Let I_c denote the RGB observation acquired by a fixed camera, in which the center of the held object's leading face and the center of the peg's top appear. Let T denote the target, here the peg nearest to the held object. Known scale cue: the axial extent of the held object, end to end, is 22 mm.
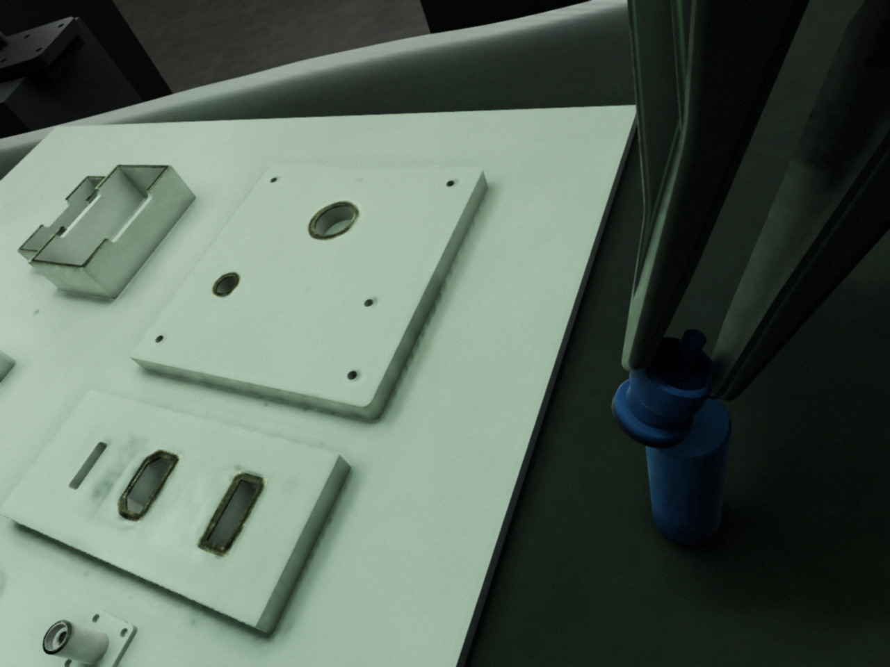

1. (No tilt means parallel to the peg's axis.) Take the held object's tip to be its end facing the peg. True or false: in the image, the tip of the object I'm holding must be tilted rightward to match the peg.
True

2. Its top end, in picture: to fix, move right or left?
left

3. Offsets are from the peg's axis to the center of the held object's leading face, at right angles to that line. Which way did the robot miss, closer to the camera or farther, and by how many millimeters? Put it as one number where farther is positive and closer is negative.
-3 mm

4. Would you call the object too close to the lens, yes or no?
Yes

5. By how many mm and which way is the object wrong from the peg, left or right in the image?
7 mm left

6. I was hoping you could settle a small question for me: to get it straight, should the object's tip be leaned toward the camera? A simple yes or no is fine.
No

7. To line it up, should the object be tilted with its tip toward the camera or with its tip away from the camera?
Tilt it 9° with its tip away from the camera.

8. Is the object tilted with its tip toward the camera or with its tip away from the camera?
It's tilted 9° with its tip toward the camera.
